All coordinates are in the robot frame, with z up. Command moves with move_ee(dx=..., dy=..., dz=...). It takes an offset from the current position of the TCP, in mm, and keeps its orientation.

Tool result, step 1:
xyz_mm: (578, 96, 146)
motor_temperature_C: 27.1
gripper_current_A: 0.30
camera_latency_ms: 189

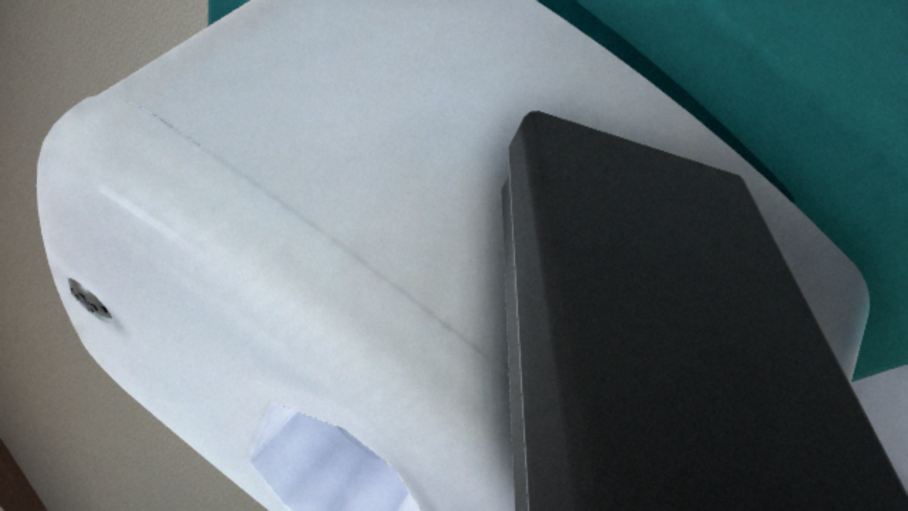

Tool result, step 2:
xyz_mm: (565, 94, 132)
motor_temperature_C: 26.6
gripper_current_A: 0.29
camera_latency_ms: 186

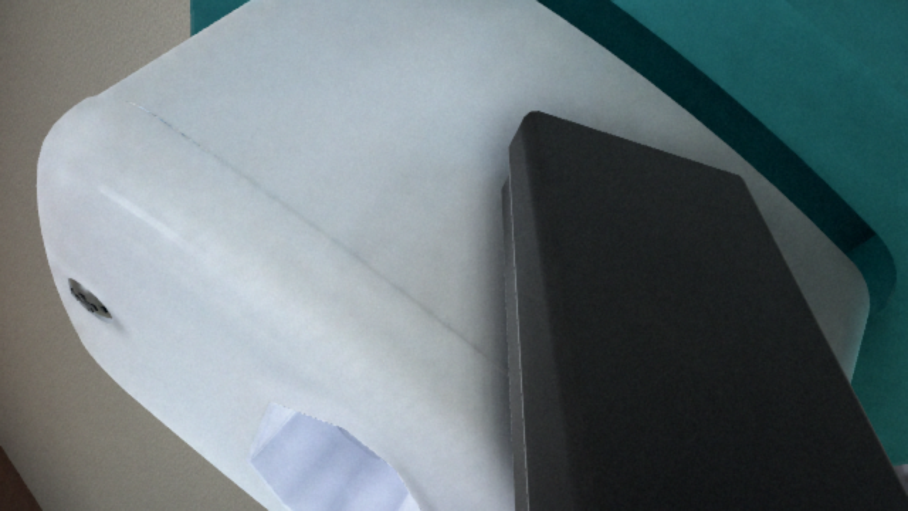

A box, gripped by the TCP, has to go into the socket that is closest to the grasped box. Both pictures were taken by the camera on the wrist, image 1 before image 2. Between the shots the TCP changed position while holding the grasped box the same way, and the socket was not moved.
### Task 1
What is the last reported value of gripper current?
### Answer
0.29 A
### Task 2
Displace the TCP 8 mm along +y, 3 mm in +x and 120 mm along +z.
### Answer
move_ee(dx=3, dy=8, dz=120)
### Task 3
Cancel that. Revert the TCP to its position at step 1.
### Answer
move_ee(dx=13, dy=2, dz=14)
